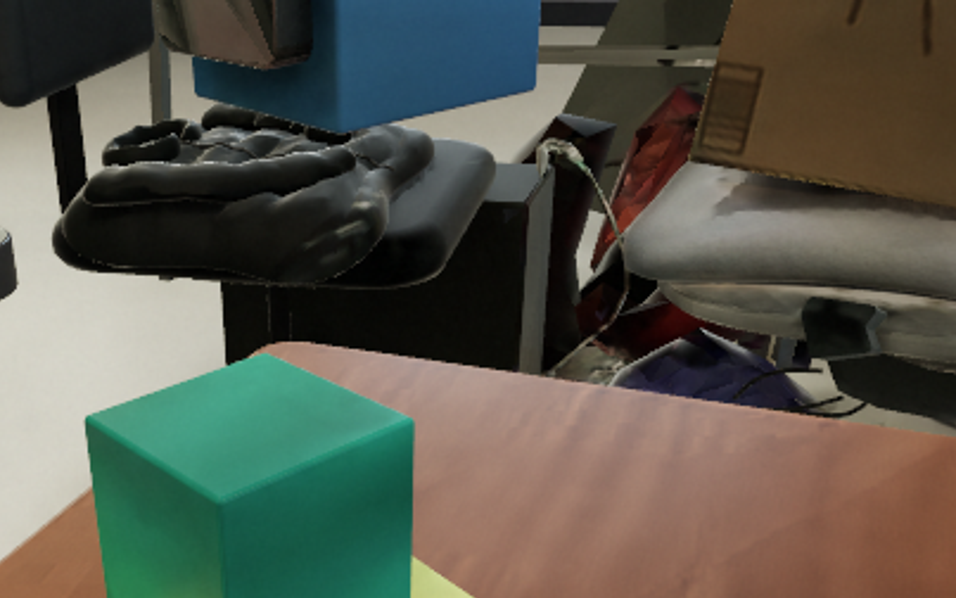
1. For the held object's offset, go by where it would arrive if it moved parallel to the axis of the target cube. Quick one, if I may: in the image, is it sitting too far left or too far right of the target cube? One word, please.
right
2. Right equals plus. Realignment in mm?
-14.7 mm
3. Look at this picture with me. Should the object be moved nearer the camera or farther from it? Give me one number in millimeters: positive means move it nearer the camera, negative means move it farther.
+19.0 mm
